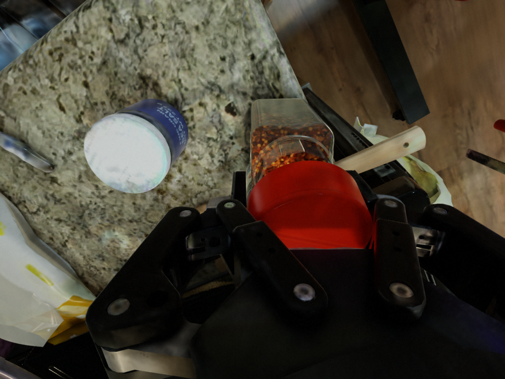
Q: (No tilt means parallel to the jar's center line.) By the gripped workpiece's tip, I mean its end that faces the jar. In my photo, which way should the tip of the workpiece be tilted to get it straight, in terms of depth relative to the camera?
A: Away from the camera

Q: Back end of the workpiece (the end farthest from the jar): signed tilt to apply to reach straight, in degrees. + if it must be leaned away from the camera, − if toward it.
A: -11.3°

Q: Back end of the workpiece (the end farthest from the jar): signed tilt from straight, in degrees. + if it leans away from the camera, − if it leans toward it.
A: 11.3°

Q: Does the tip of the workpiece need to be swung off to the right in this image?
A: No.

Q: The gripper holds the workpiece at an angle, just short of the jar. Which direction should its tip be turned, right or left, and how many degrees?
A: Left, 3.6 degrees

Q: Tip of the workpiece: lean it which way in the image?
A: Left

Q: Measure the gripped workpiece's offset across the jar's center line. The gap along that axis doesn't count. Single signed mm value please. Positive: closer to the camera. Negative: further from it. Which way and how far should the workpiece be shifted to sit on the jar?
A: -5.6
